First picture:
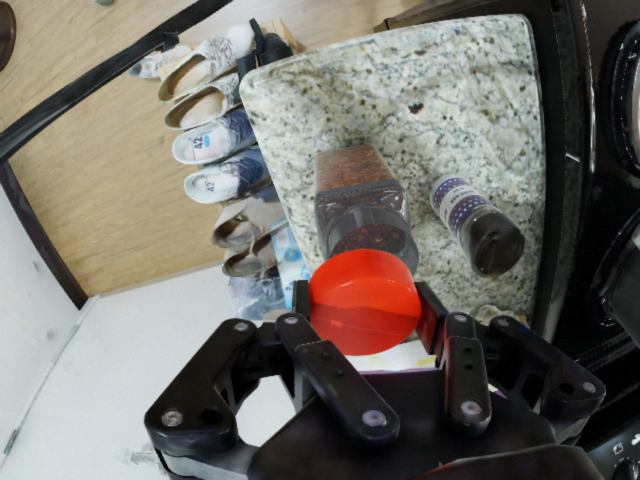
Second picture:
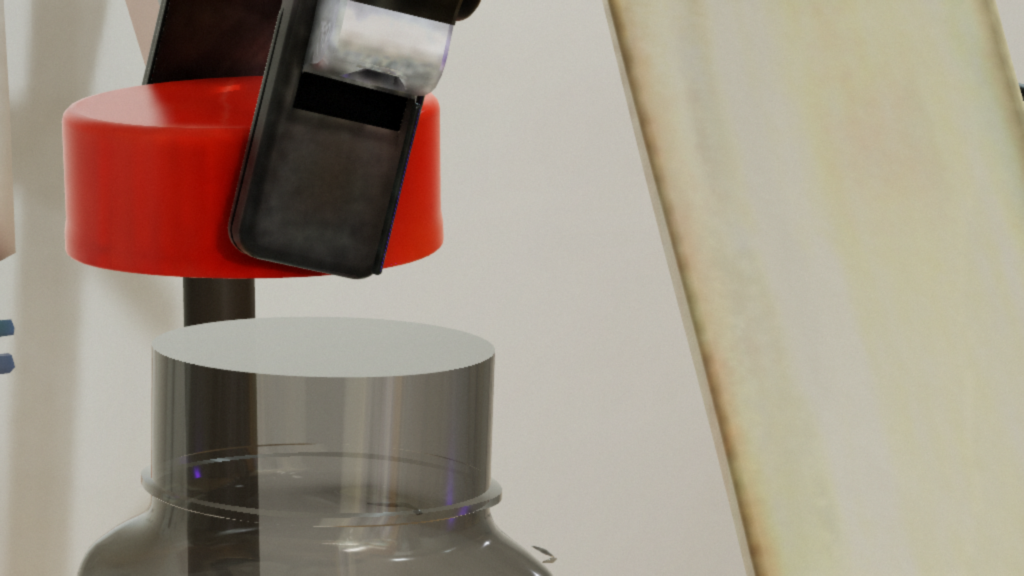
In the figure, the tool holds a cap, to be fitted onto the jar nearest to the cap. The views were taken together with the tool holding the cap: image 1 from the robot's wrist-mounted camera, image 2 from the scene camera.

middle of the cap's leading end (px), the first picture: (360, 292)
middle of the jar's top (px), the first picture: (374, 265)
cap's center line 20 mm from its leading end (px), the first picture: (365, 320)
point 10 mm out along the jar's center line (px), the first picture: (377, 276)
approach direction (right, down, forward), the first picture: [-0.02, -0.51, 0.86]
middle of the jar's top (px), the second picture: (323, 344)
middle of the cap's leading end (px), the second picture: (256, 249)
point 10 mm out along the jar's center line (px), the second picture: (324, 277)
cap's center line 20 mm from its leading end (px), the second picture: (250, 114)
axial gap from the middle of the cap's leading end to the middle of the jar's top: 13 mm
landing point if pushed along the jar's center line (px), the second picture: (255, 337)
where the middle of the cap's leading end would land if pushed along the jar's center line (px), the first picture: (357, 276)
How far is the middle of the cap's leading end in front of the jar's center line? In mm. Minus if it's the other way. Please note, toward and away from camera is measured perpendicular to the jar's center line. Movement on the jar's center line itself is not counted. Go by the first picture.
-5
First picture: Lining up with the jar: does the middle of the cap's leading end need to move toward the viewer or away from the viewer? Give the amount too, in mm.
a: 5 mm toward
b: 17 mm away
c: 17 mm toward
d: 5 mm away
a
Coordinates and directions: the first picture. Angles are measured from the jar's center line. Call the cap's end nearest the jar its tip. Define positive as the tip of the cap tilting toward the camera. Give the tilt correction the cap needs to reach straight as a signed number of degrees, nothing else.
-4
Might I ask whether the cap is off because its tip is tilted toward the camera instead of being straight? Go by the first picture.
Yes
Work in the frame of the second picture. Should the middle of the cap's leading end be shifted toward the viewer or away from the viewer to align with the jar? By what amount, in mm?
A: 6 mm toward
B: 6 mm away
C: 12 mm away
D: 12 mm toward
A
